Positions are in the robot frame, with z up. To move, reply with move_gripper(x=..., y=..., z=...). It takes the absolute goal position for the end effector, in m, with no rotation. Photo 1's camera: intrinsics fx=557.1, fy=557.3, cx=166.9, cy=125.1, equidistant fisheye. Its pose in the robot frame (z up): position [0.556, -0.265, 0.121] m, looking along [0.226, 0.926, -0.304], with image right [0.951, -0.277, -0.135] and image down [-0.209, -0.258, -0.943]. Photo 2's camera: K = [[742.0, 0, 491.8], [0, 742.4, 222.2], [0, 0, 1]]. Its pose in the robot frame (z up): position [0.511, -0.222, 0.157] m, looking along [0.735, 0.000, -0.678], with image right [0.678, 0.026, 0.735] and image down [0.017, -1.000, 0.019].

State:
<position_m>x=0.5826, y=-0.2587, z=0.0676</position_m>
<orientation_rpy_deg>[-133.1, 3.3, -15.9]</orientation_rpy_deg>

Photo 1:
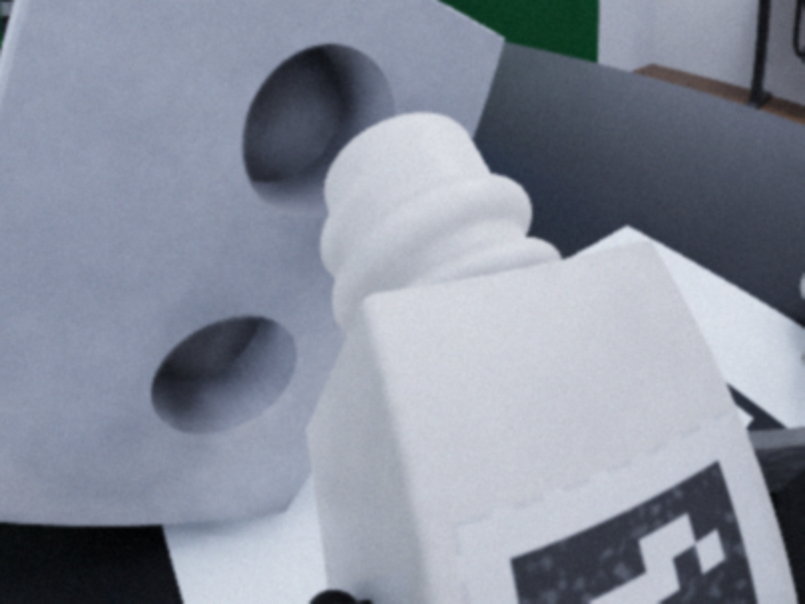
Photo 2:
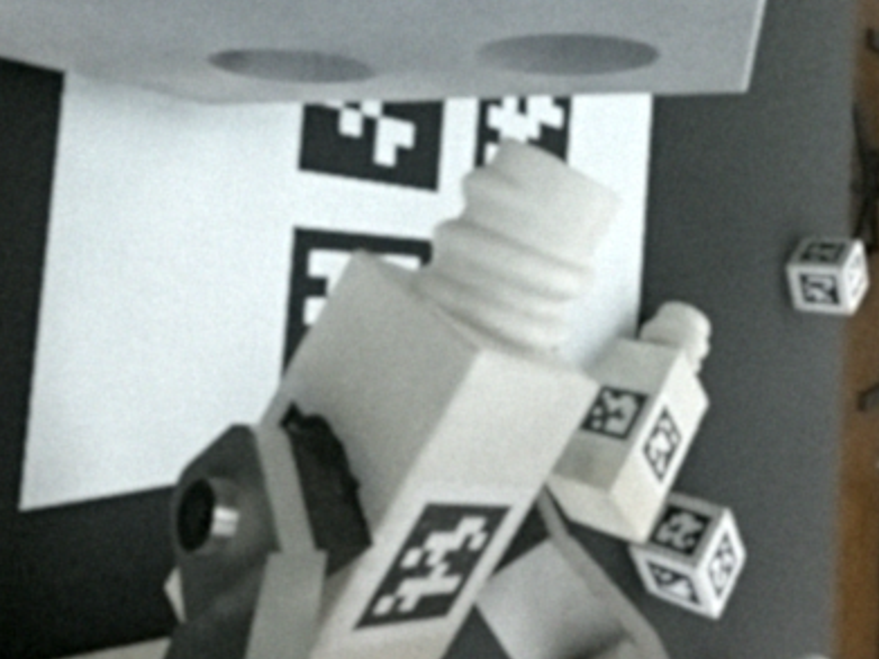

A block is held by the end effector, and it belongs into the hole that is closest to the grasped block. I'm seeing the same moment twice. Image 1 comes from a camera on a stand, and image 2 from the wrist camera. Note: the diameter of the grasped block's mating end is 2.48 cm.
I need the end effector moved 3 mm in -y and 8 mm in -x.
move_gripper(x=0.5746, y=-0.2617, z=0.0676)

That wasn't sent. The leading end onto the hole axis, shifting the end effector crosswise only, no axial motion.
move_gripper(x=0.5811, y=-0.2587, z=0.0685)
